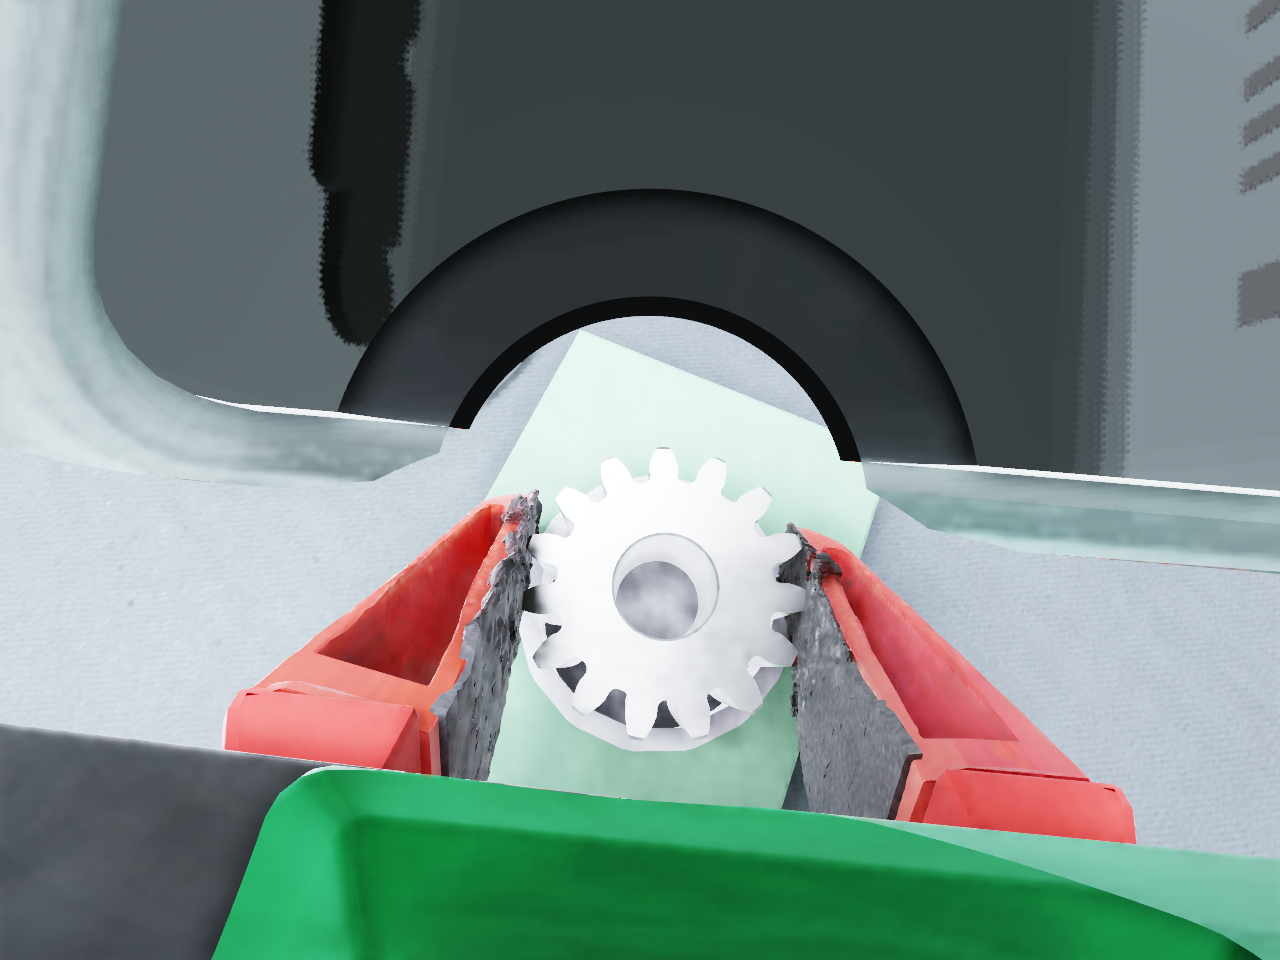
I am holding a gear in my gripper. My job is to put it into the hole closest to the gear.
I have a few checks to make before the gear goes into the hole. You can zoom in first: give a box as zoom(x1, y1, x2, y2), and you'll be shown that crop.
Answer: zoom(270, 340, 770, 840)
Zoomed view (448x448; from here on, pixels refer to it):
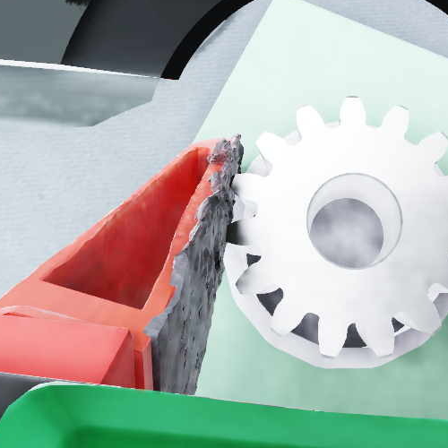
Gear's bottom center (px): (346, 235)
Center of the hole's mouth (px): (346, 236)
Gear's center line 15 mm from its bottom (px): (350, 227)
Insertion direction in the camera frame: [-0.04, 0.36, 0.93]
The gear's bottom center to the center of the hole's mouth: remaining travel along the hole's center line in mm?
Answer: Hard to tell when looking along the axis: probably 0 to 13 mm. A look from the side would help.
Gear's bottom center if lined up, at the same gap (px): (346, 233)
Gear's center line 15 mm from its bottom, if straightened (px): (352, 219)
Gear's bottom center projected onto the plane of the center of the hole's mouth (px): (345, 237)
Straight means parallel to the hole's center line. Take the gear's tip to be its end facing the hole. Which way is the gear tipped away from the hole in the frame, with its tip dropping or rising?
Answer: rising
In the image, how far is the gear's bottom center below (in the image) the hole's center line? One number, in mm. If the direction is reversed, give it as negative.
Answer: 0.3
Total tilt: 5 deg
